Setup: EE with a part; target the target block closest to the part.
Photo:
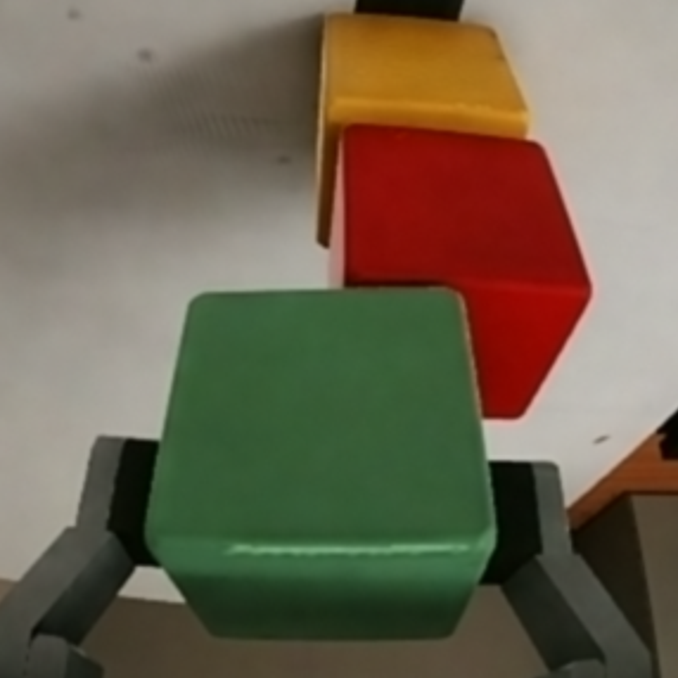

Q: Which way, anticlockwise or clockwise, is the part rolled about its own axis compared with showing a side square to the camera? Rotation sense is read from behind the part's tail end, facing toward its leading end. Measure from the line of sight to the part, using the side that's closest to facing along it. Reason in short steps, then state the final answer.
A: Across its leading end, its midline runs from (211, 372) to (449, 369)
Square to the camera, that would run from (210, 368) to (448, 373)
So it's rolled about 3° anticlockwise
Answer: Anticlockwise

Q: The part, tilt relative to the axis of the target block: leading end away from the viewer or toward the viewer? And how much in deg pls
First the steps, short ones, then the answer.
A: If it were straight, the part would be seen about 56° from end-on
It's seen about 52° from end-on
Its tail end leans 56 - 52 = 4° toward the viewer, so its leading end points away from the viewer
Answer: Away, 4 deg

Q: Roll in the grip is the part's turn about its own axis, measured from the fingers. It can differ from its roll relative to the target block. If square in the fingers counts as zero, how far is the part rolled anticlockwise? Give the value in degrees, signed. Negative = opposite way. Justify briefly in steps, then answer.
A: Across its leading end, its midline runs from (211, 372) to (449, 369)
Square in the fingers, that would run from (209, 364) to (447, 377)
So it's rolled about 7° anticlockwise
Answer: 7

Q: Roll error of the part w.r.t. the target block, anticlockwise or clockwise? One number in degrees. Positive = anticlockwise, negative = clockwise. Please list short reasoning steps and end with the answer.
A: Across its leading end, its midline runs from (211, 372) to (449, 369)
Matched to the target block, that would run from (210, 364) to (447, 377)
So it's rolled about 6° anticlockwise
Answer: 6
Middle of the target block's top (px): (449, 362)
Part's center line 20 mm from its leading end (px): (328, 459)
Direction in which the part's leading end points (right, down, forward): [0.02, -0.78, 0.63]
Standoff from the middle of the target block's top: 2.3 mm
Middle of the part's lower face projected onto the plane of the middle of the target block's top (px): (329, 361)
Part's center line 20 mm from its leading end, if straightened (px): (328, 462)
